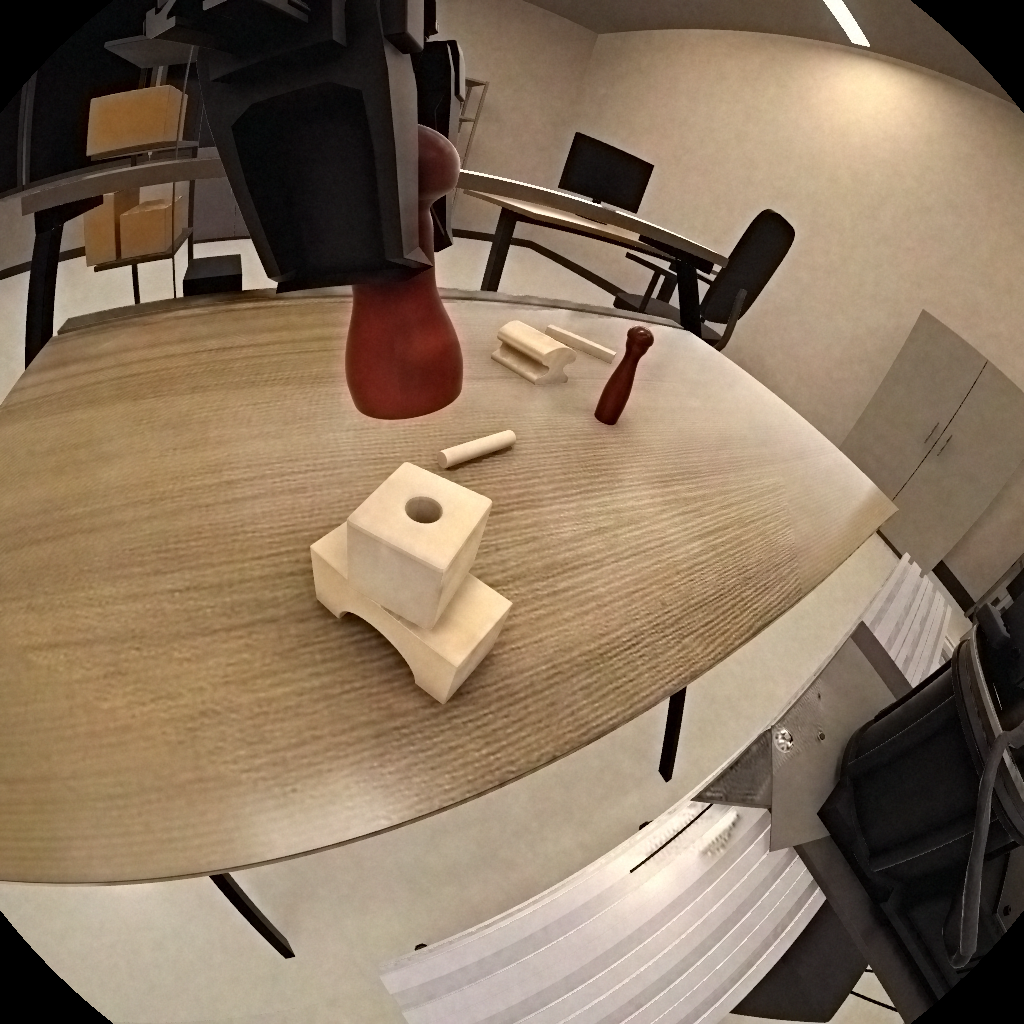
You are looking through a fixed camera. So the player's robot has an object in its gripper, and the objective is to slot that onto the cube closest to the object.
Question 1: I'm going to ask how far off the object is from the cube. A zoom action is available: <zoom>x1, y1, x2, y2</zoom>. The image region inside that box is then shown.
<zoom>160, 240, 620, 700</zoom>
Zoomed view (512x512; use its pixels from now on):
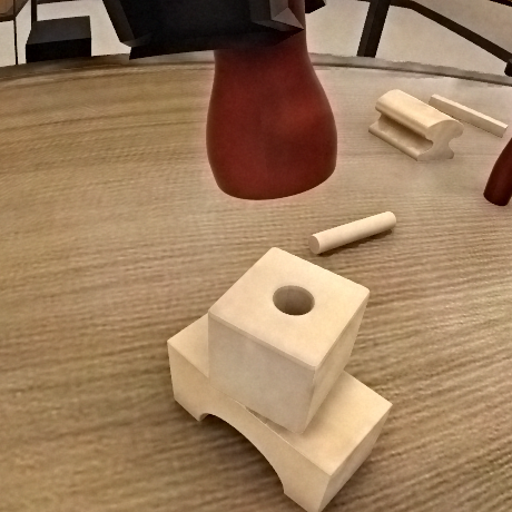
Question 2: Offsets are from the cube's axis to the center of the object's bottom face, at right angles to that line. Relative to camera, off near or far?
Far
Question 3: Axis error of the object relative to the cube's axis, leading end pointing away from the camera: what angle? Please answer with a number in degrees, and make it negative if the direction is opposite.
-3
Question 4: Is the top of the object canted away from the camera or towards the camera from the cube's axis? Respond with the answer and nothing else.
Away
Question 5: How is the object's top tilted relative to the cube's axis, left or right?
Left
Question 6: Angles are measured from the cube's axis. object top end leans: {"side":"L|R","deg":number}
{"side":"L","deg":15}
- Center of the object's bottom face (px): (276, 172)
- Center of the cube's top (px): (292, 298)
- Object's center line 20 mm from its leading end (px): (263, 74)
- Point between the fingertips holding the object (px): (247, 28)
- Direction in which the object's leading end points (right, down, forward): [0.01, 0.75, 0.66]
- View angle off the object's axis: 65°
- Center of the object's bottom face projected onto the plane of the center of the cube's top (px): (261, 289)
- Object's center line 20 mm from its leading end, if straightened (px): (292, 76)
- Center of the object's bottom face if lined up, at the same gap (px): (314, 182)
